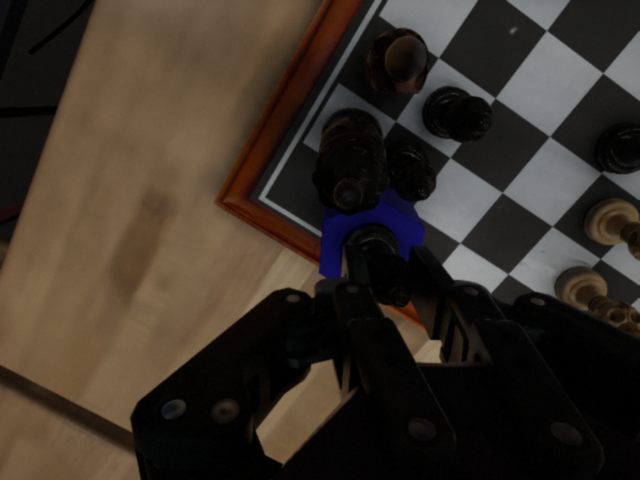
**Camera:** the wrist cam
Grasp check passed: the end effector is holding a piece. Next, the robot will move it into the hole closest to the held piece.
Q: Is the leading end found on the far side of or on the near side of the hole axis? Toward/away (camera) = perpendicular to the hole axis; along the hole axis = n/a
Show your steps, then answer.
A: Leading end at (372, 253), hole at (370, 252)
Gap along the axis ≈ 4.6 mm
Pushed straight in, it lands at (371, 250)
Its miss has a component of 1.7 px to the near side
Scale that way ≈ 1.75 px/mm
Offset = 1.7 / 1.75 = 1.0 mm
=> near side

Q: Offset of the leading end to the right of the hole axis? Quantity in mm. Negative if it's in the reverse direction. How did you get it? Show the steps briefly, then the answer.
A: Leading end at (372, 253), hole at (370, 252)
Gap along the axis ≈ 4.6 mm
Pushed straight in, it lands at (371, 250)
Its miss has a component of 1.5 px right
Scale that way ≈ 1.92 px/mm
Offset = 1.5 / 1.92 = 0.8 mm
=> 0.8

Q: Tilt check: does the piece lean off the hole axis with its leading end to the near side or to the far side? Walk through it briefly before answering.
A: Leading end at (372, 253)
50 mm back along its center line: (390, 282)
If it were straight, that would be at (377, 303)
The difference has a component of 17.9 px to the near side
At about 2.24 px/mm, that's 17.9 / 2.24 = 8.0 mm
Its back end leans asin(8.0 / 50) = 9° that way, so its leading end points to the far side
=> far side

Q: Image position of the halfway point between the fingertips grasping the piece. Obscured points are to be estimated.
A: (383, 265)
